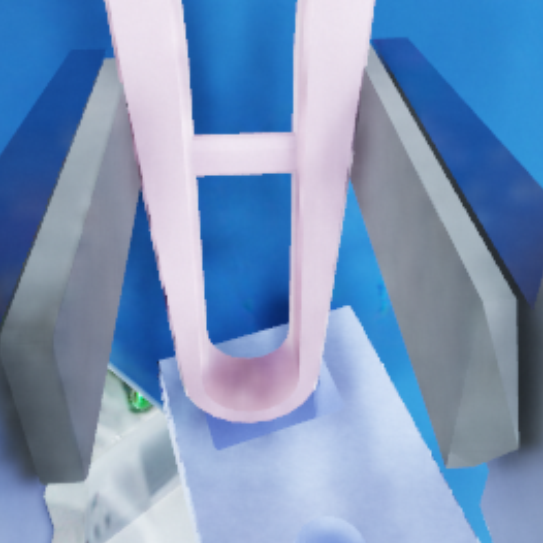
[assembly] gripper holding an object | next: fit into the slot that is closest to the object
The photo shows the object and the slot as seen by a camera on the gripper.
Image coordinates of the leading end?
(250,396)
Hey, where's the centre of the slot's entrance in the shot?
(271,399)
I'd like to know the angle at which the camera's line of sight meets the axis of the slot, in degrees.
30°
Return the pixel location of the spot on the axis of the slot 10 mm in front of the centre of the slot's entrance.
(270,365)
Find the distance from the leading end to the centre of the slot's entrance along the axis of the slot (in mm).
7.9 mm
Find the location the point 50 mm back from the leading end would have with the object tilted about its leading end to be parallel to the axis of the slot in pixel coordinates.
(240,142)
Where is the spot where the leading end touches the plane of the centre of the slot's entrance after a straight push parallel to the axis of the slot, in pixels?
(251,422)
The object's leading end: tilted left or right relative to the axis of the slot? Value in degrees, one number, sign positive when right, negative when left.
0
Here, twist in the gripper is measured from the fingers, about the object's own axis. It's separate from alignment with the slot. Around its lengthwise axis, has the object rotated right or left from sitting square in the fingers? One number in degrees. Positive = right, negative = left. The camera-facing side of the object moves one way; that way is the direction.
-1
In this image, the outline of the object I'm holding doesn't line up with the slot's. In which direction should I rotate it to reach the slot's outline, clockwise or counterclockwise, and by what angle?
Counterclockwise, 16°.
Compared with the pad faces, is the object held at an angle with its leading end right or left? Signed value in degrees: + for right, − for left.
0
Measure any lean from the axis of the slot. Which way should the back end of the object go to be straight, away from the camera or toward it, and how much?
Toward the camera, 9 degrees.
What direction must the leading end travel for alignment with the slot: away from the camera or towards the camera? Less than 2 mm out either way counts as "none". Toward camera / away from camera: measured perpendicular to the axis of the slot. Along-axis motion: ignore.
away
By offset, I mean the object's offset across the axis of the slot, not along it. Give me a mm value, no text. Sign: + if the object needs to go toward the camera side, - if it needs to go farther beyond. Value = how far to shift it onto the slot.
-4.0
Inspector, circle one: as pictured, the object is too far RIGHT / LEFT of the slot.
Left
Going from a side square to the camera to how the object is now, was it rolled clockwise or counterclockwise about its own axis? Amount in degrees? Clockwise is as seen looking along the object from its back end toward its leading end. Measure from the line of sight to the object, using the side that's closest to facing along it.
counterclockwise, 1°
